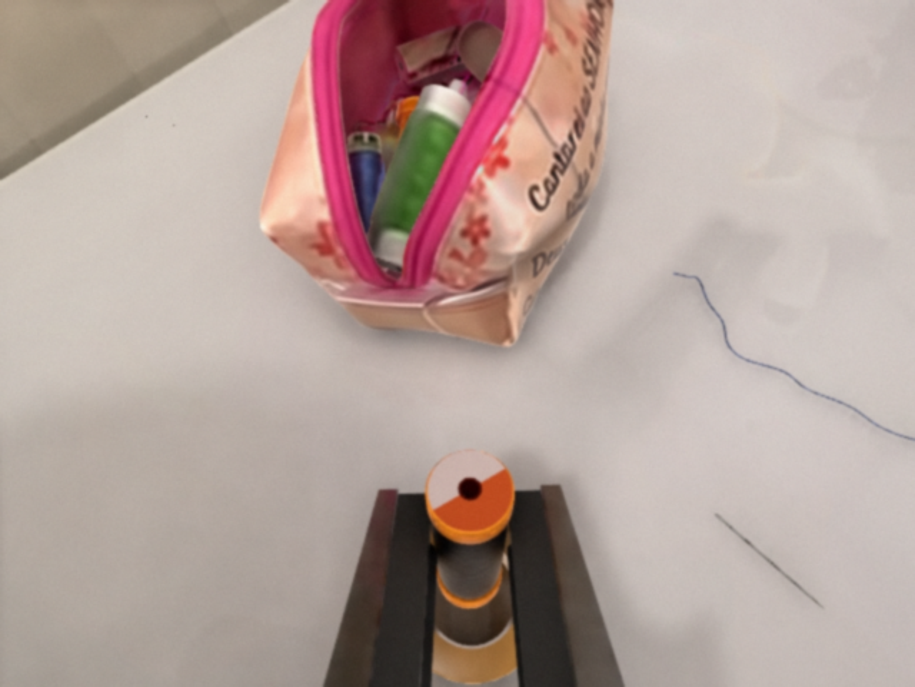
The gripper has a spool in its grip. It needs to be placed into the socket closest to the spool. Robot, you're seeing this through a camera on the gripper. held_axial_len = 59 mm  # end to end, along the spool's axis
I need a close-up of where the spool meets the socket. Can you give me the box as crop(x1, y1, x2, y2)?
crop(330, 407, 610, 687)
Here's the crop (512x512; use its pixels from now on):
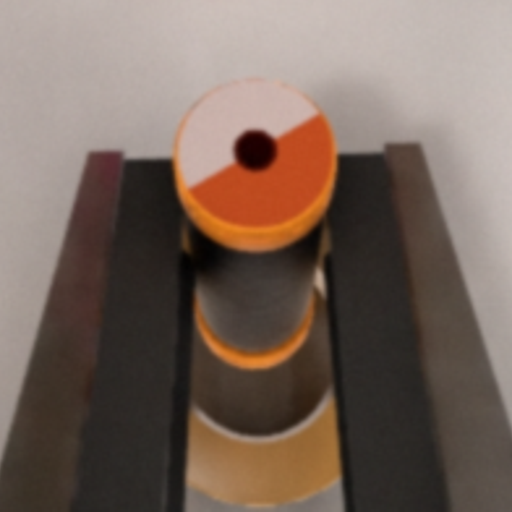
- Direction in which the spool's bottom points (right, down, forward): [0.01, 0.60, 0.80]
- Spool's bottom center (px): (253, 307)

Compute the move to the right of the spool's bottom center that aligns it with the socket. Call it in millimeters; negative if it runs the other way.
0.1
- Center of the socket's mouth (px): (254, 336)
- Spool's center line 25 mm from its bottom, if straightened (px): (253, 296)

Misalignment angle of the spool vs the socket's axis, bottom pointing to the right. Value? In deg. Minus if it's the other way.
-0.4

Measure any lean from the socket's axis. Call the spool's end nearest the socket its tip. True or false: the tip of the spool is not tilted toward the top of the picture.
True

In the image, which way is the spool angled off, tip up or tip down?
Tip down

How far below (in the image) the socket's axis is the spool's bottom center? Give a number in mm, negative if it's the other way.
-4.0
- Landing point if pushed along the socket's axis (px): (253, 308)
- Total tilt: 12.5 degrees
